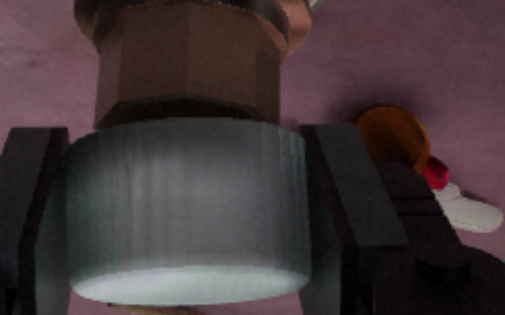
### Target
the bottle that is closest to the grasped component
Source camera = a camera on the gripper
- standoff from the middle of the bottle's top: 5.1 mm
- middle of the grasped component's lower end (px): (185, 149)
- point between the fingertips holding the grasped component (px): (183, 221)

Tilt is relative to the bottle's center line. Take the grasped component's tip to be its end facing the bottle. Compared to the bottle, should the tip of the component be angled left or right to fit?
Right.

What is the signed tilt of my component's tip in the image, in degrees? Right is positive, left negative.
-5°
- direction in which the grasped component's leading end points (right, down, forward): [-0.03, -0.91, 0.42]
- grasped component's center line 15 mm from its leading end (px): (190, 277)

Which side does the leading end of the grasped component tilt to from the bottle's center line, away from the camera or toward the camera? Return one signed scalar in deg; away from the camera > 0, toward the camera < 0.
-9

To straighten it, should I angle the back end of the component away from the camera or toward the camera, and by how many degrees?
Toward the camera, 9 degrees
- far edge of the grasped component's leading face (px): (182, 176)
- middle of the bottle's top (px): (186, 133)

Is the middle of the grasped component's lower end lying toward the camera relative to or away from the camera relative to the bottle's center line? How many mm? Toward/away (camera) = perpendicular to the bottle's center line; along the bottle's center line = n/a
toward, 7.0 mm

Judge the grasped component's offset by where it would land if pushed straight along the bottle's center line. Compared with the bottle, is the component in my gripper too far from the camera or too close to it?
It's too close to the camera.
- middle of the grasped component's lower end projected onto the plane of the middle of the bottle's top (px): (187, 110)
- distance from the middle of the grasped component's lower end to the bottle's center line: 7.0 mm
